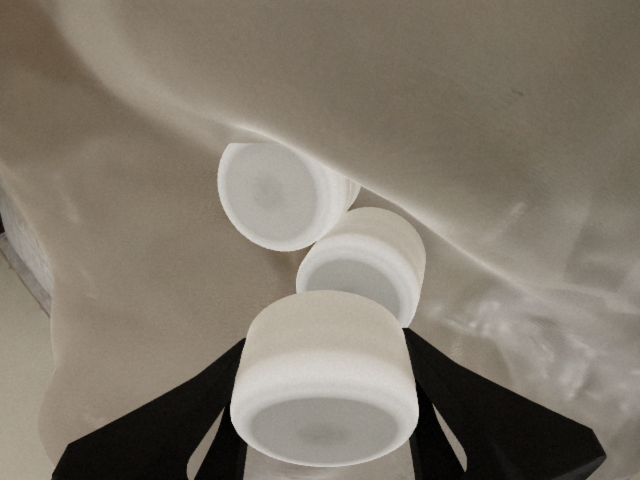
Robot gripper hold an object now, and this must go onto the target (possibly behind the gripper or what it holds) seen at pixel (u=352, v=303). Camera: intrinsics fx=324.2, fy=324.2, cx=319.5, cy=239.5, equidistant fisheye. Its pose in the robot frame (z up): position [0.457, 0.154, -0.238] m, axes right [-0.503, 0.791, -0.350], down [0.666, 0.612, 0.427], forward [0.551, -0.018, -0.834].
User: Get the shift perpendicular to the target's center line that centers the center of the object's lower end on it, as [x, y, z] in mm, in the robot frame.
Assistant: [0.1, 0.9, 0.0]
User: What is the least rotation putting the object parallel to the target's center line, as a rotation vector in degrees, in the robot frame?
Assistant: [17, 9, 0]
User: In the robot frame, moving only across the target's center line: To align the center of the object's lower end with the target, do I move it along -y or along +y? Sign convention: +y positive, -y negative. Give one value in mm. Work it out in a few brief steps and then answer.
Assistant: Move right ≈ 0.8 mm, along [-0.27, 0.96, 0.00]
Move farther from the camera ≈ 0.3 mm, along [0.96, 0.27, 0.00]
y: 0.8 × 0.96 + 0.3 × 0.27 = 0.8 mm
Final answer: 0.8
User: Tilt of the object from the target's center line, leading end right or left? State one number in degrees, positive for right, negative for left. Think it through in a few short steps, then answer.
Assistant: Leading end at [325, 353]
30 mm back along its center line: [324, 431]
If it were straight, that would be at [288, 424]
The difference has a component of 34.3 px right
At about 3.62 px/mm, that's 34.3 / 3.62 = 9.5 mm
Its tail end leans asin(9.5 / 30) = 18° that way, so its leading end points left
Final answer: -18
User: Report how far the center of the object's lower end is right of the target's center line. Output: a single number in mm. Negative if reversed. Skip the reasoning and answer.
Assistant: -0.8
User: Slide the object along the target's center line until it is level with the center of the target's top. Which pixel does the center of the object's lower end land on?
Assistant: [350, 301]
